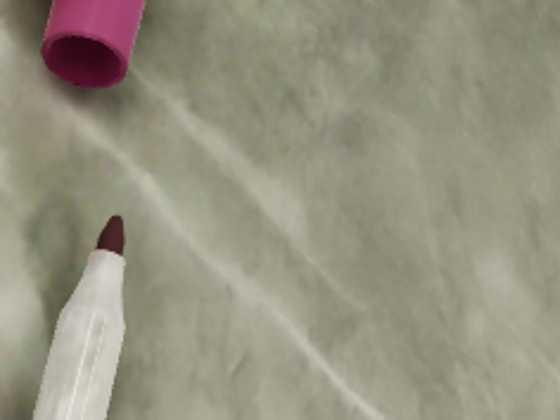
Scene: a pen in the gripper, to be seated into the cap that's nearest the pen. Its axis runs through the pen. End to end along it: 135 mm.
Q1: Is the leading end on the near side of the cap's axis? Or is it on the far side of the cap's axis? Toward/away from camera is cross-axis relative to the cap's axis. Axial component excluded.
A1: far side
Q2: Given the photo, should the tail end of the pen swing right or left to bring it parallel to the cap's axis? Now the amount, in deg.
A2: 0.1° right
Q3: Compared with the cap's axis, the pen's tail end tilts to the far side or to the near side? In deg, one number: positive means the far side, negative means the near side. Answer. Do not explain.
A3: -0.6
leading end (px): (117, 215)
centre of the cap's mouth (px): (83, 61)
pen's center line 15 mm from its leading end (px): (90, 330)
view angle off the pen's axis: 62.7°
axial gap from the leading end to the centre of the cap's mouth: 17.6 mm
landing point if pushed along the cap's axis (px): (148, 86)
